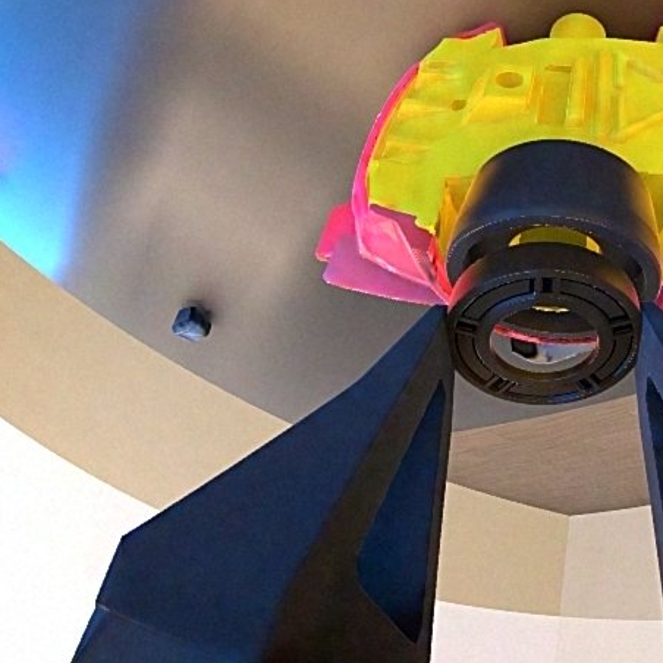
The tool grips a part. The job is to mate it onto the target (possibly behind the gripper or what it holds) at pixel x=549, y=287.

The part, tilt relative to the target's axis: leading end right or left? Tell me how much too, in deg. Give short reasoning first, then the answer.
Leading end at [543, 315]
10 mm back along its center line: [544, 352]
If it were straight, that would be at [538, 359]
The difference has a component of 5.1 px right
At about 5.26 px/mm, that's 5.1 / 5.26 = 1.0 mm
Its rear end leans asin(1.0 / 10) = 6° that way, so its leading end points left
Answer: 6° left
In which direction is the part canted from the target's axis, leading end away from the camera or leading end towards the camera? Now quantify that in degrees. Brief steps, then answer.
If it were straight, the part would be seen about 59° from end-on
It's seen about 45° from end-on
Its rear end leans 59 - 45 = 14° towards the camera, so its leading end points away from the camera
Answer: 14° away
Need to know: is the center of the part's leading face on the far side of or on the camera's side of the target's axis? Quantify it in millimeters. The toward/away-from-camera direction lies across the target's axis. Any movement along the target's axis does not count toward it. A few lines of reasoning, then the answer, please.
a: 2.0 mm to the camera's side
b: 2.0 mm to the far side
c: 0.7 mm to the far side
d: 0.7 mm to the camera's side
Leading end at [543, 315], target at [549, 287]
Gap along the axis ≈ 8.4 mm
Pushed straight on, it lands at [547, 282]
Its miss has a component of 5.2 px towards the camera
Scale that way ≈ 2.63 px/mm
Offset = 5.2 / 2.63 = 2.0 mm
Answer: a
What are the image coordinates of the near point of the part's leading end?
[550, 240]
